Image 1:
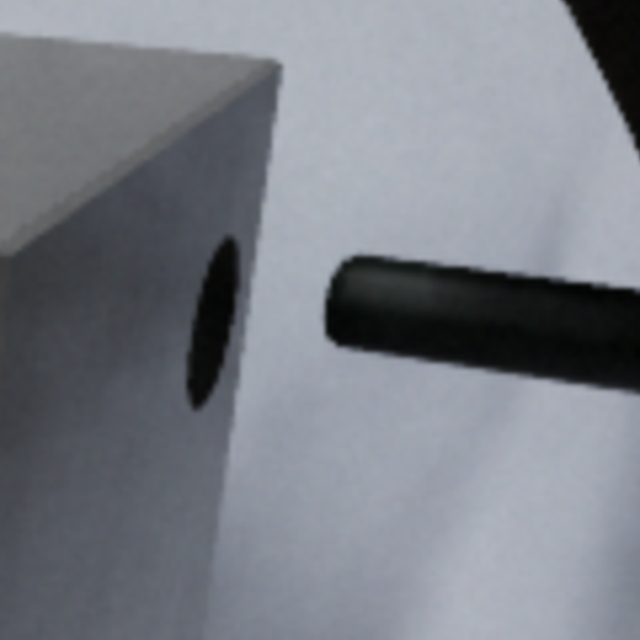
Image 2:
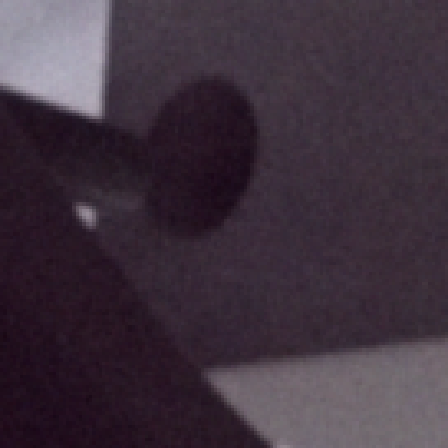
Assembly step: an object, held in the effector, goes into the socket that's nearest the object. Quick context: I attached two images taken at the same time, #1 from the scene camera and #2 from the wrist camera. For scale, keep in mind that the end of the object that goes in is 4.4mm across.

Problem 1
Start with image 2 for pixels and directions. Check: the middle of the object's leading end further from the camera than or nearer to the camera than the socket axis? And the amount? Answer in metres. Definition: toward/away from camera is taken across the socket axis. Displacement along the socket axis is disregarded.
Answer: 0.002 m nearer

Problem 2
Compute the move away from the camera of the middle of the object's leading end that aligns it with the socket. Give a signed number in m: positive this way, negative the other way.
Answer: +0.002

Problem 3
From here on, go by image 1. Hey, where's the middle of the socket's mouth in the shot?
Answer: (213, 324)

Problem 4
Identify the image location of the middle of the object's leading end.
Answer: (330, 298)

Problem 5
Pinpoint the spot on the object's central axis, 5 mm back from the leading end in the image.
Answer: (442, 314)

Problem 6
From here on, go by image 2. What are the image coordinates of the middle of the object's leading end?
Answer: (130, 175)

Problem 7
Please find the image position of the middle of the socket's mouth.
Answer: (197, 158)

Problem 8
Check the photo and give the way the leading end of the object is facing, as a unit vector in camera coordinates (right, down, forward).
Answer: [0.72, 0.22, 0.66]

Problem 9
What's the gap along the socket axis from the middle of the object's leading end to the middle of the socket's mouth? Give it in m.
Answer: 0.005 m

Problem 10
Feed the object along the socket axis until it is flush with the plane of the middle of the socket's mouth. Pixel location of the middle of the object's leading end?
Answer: (206, 200)

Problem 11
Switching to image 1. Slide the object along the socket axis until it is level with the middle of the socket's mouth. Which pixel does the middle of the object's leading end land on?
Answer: (215, 281)

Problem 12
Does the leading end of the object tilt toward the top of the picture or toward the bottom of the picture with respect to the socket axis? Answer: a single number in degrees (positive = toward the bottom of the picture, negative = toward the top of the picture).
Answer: 0
